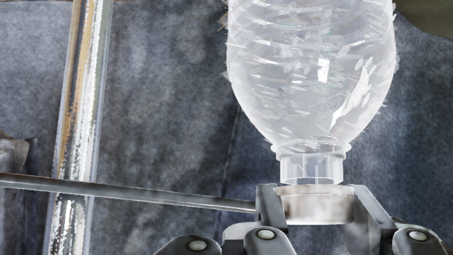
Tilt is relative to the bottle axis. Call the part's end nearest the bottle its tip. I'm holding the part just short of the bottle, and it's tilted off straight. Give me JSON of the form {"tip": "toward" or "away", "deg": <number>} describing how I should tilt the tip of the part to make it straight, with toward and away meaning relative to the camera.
{"tip": "away", "deg": 2}
